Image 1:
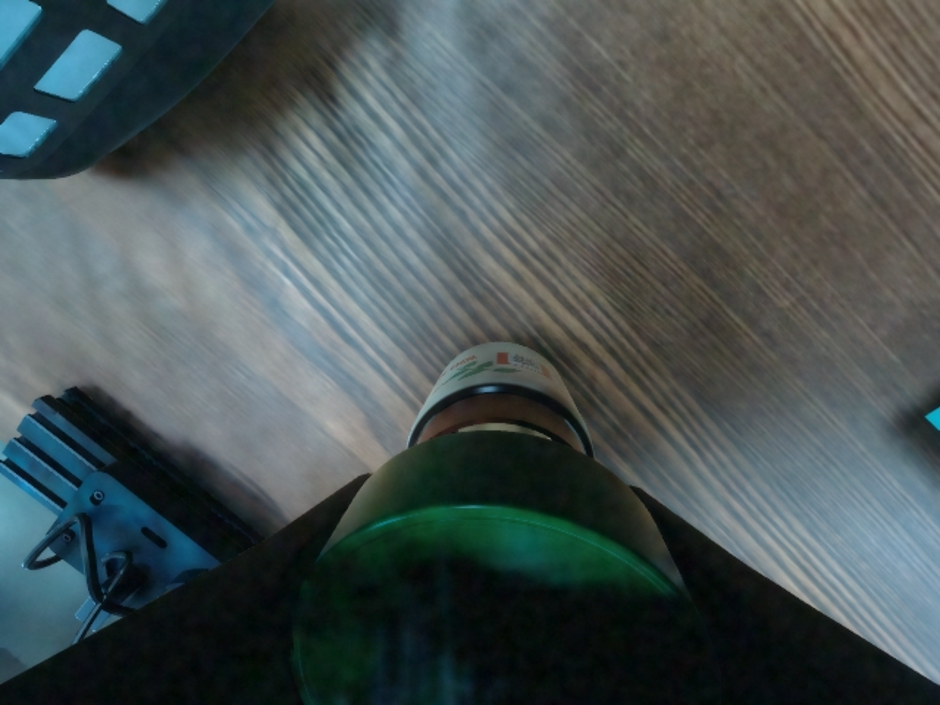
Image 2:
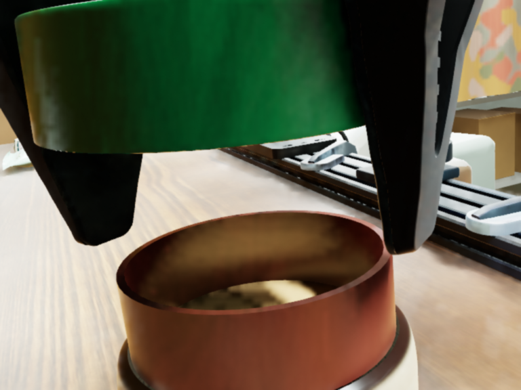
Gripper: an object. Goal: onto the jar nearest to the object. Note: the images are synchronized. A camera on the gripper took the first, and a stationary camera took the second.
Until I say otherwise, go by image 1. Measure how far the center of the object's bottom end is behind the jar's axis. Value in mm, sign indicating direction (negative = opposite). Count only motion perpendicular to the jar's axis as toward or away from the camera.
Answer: -7.4

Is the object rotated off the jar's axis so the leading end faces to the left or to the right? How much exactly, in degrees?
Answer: 2° right

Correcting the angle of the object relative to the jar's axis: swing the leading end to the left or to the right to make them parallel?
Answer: left

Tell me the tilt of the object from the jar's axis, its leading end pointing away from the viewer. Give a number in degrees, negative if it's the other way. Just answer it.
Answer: -1

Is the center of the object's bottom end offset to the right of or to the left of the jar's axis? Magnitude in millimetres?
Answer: 0.1 mm right

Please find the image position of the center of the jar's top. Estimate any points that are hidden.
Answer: [497, 510]

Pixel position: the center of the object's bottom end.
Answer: [495, 577]

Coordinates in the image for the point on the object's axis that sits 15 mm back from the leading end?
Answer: [491, 653]

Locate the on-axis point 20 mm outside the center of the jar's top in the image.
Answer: [495, 566]

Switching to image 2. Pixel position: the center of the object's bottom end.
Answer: [219, 118]

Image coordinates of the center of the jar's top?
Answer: [253, 250]

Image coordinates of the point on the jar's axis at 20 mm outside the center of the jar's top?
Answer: [242, 161]

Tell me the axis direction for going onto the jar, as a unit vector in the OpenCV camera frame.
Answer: [0.11, 0.96, 0.26]

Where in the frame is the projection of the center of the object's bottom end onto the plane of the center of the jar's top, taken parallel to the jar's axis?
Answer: [237, 263]

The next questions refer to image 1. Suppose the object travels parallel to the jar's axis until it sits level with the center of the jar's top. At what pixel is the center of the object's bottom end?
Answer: [498, 488]
